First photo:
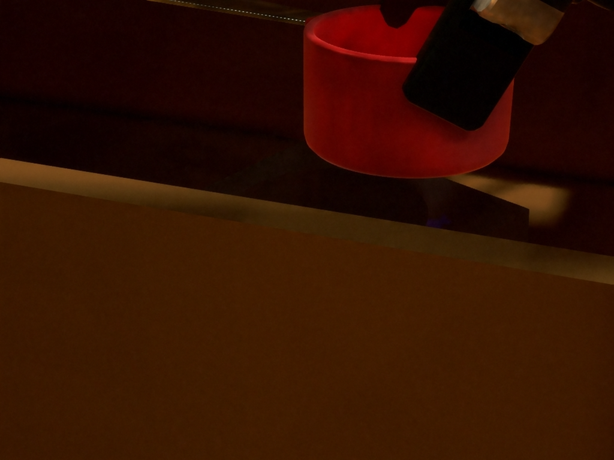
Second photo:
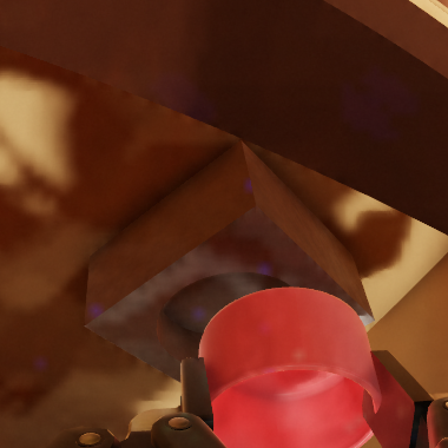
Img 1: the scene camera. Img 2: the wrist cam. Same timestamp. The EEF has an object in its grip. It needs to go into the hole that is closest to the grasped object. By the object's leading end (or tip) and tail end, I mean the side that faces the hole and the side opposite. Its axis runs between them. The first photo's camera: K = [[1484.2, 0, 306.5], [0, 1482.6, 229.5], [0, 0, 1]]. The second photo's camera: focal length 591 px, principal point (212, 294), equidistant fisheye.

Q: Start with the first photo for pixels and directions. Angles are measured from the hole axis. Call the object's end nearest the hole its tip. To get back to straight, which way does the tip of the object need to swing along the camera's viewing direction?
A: Away from the camera

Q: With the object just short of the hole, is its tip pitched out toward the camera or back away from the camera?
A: Out toward the camera

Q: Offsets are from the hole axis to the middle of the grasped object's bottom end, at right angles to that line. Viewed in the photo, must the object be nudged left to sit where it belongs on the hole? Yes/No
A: Yes

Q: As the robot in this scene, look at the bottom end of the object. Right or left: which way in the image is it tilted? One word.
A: left

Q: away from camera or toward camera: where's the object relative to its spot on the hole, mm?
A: toward camera, 10.3 mm

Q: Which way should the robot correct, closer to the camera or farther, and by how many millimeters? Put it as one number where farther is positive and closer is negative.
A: +10.3 mm

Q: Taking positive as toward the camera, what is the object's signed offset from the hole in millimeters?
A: +10.3 mm
